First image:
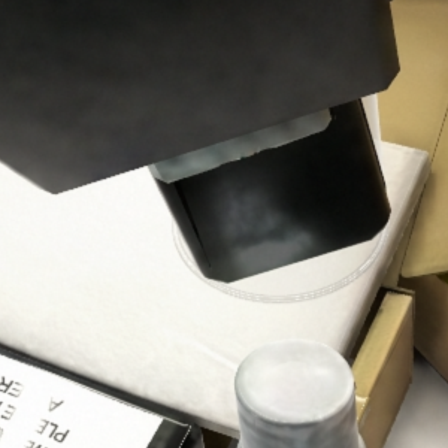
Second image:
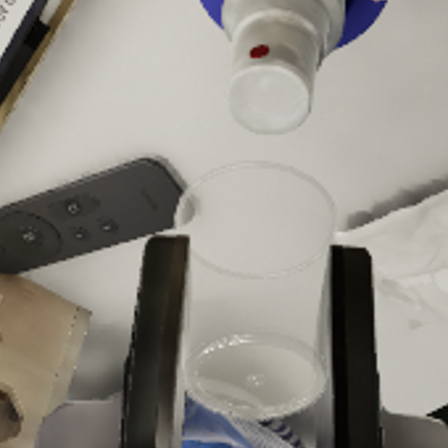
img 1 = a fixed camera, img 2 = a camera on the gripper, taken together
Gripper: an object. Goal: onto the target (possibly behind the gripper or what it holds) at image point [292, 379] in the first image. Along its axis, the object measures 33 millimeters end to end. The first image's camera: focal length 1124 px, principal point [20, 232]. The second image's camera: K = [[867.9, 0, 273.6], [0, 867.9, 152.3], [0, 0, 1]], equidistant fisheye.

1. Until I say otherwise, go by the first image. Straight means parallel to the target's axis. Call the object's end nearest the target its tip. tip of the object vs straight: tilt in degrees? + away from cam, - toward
+6.2°
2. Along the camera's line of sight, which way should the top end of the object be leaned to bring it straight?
Away from the camera
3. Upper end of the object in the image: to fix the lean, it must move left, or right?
left
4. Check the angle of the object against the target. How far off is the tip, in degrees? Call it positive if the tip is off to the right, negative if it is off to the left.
-1.9°
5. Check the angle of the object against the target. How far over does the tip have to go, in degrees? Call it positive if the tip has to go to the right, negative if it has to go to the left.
+1.9°
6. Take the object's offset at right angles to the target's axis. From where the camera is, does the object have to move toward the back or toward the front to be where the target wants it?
back
